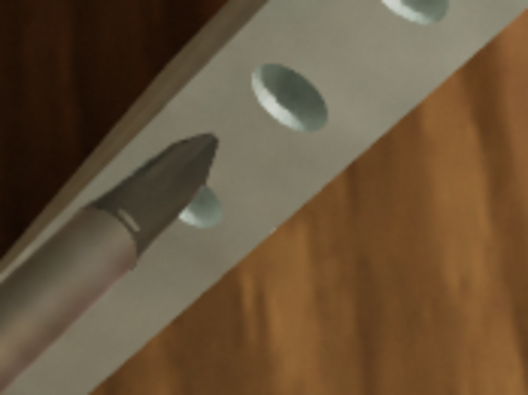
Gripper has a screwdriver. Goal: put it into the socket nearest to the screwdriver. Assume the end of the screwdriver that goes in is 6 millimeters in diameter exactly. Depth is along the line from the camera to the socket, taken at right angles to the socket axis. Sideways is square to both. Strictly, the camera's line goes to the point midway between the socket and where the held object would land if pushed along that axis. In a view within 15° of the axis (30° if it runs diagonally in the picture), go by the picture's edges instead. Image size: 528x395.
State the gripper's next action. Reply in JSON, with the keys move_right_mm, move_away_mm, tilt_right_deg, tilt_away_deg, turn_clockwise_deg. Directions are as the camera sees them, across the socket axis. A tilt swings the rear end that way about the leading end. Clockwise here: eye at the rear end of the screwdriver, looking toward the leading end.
{"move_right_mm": 2.6, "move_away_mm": -2.2, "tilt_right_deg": 5, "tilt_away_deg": 10, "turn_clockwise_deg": 0}
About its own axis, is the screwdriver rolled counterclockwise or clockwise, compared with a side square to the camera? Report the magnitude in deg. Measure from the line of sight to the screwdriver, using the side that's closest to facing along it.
clockwise, 6.0°
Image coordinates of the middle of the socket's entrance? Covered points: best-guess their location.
[289, 97]
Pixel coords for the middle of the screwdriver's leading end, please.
[212, 138]
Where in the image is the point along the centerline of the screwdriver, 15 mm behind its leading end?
[103, 240]
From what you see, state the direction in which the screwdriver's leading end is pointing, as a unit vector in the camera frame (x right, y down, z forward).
[0.49, -0.52, 0.70]
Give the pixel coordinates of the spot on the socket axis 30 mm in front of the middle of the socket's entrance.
[74, 363]
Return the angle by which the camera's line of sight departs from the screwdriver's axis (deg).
47.9°
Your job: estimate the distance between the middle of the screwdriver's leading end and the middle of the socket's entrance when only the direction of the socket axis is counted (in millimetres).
6 mm
